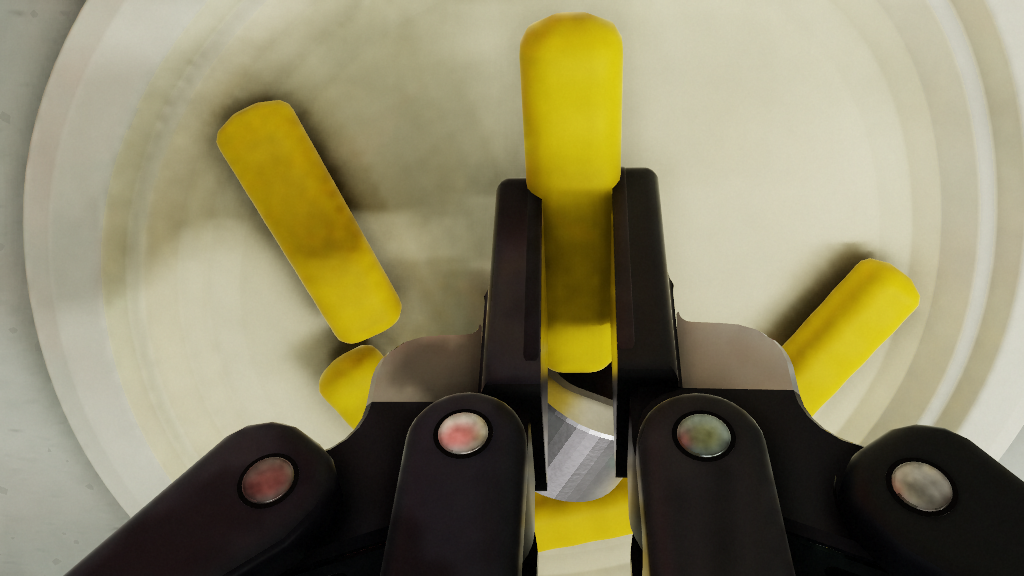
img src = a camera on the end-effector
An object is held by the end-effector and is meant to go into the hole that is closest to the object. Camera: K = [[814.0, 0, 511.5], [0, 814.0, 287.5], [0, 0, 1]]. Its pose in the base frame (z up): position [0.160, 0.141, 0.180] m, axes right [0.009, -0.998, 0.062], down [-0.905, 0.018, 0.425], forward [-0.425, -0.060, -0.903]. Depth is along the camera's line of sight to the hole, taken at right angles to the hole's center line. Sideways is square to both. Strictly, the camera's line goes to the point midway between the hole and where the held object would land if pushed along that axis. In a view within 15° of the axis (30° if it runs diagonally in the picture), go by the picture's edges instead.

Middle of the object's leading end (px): (576, 361)
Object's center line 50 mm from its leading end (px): (571, 55)
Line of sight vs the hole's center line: 54°
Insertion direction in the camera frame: [-0.41, 0.72, 0.56]
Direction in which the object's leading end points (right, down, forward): [0.06, 0.80, 0.60]
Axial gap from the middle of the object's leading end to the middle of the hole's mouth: 2 mm
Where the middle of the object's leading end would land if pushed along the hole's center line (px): (571, 369)
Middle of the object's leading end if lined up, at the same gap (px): (598, 358)
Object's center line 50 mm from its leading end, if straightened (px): (757, 90)
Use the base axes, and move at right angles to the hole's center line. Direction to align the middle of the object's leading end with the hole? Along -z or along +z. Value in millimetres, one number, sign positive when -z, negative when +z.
3
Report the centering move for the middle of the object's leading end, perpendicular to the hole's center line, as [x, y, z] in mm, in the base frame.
[-1.0, -3.9, -2.7]
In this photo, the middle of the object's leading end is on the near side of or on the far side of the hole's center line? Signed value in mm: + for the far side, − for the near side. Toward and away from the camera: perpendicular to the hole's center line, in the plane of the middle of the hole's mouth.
-4
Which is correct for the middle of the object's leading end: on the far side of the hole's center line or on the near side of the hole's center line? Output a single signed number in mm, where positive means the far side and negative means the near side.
-4
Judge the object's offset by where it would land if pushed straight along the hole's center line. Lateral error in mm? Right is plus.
-3 mm
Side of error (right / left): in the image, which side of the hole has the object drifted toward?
Left
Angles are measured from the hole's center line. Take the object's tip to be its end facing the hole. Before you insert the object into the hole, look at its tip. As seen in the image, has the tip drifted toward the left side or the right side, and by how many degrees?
The right side, 25 degrees
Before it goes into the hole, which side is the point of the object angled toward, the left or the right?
It's angled toward the right.
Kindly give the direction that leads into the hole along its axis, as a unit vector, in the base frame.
[-0.90, 0.38, -0.23]
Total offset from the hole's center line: 5 mm
